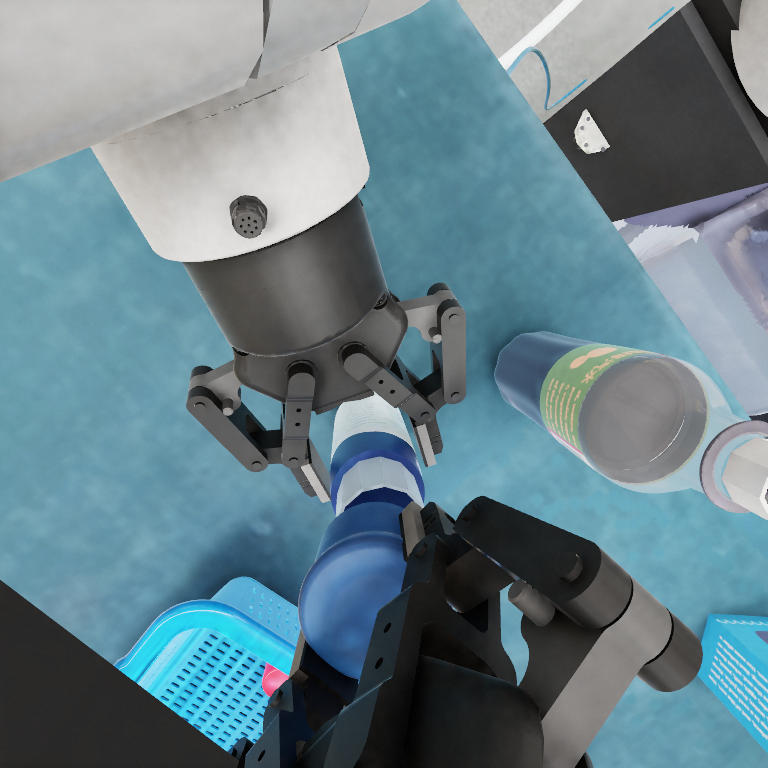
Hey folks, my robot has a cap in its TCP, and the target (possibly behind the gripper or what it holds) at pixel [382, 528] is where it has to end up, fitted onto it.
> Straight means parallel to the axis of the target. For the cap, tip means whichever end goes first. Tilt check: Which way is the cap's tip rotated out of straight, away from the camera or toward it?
The tip is rotated 3° away from the camera.
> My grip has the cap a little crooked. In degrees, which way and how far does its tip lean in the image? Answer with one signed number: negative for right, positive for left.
-3°
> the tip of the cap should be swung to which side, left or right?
left
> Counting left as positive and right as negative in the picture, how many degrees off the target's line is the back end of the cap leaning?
3°
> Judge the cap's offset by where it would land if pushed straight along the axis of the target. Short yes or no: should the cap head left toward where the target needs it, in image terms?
No
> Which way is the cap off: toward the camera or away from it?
Away from the camera, 3 mm.
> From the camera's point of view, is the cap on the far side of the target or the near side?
The far side
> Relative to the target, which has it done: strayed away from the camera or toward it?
away
